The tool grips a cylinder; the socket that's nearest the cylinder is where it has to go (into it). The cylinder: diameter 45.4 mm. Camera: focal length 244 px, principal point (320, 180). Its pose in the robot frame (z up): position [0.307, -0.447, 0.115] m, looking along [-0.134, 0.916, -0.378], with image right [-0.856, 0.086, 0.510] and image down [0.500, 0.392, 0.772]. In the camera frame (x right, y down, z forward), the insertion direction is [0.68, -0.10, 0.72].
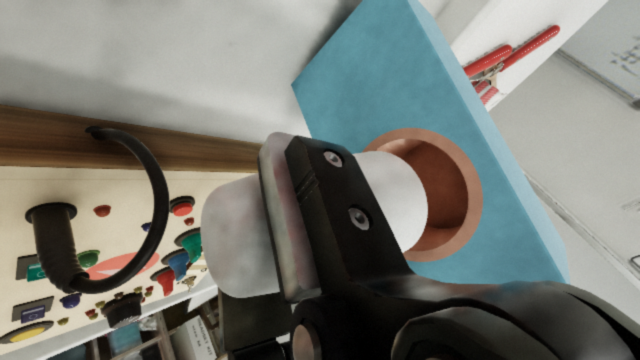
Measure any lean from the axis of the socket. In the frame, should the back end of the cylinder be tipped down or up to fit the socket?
down

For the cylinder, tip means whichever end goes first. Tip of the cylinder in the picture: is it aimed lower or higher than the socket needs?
lower

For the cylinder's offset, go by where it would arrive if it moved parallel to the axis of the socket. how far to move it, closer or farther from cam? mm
closer, 10.3 mm

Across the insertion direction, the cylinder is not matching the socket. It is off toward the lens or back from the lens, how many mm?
Back from the lens, 10.3 mm.

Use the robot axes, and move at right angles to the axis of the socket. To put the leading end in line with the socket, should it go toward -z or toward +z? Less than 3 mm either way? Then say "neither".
+z

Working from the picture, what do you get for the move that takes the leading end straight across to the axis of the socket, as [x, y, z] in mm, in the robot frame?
[-6.5, -6.9, 4.0]

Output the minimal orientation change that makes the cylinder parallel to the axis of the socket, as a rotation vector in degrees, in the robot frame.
[-2, -2, -3]

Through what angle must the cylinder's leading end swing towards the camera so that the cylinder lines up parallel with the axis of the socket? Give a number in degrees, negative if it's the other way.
-4
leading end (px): (376, 203)
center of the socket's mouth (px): (404, 195)
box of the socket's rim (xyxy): [357, 138, 467, 251]
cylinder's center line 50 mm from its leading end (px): (280, 227)
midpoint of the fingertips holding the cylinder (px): (269, 193)
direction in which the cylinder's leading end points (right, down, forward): [0.74, -0.08, 0.67]
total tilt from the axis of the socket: 4°
